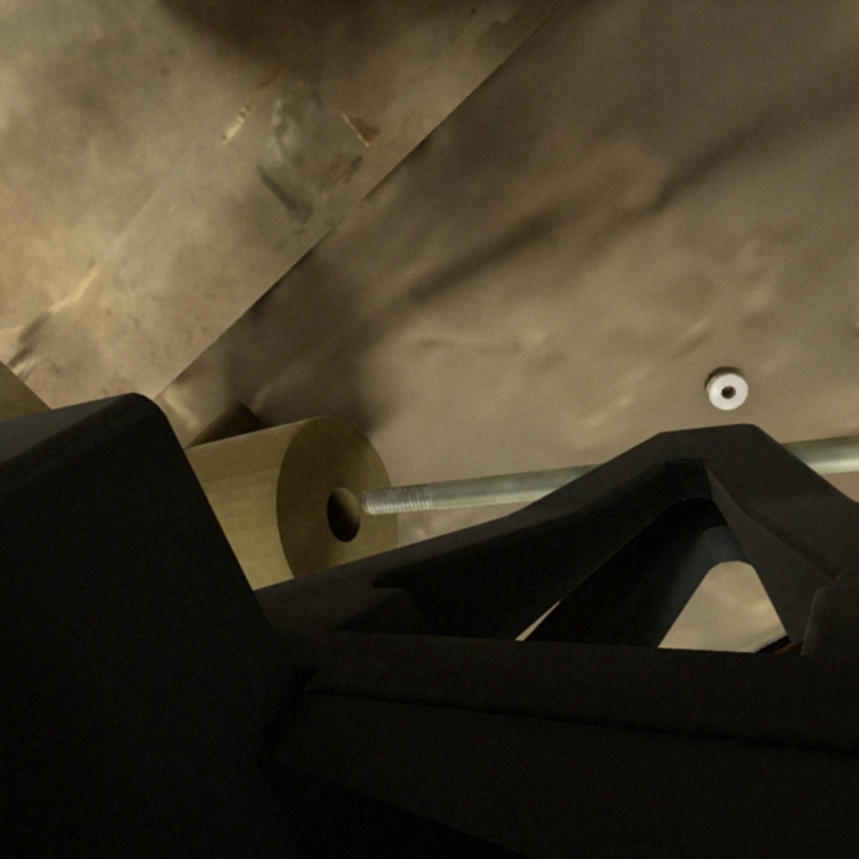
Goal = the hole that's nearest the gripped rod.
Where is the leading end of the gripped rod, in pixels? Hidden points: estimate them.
x=361, y=503

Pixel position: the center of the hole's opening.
x=344, y=514

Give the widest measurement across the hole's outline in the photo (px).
55 px

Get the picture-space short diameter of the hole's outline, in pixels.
33 px

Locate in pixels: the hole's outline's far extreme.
x=359, y=512

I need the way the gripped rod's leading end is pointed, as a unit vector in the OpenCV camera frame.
[-0.86, 0.13, 0.49]

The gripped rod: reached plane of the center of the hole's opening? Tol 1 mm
no

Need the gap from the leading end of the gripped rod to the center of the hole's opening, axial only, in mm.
4 mm

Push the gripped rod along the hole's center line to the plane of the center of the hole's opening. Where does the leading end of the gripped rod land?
x=344, y=506

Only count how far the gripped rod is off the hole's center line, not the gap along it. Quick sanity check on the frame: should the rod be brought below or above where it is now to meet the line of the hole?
Below

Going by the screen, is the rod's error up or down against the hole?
The error is up on the screen.

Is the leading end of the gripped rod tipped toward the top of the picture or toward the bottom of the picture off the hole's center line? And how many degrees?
up, 3 degrees
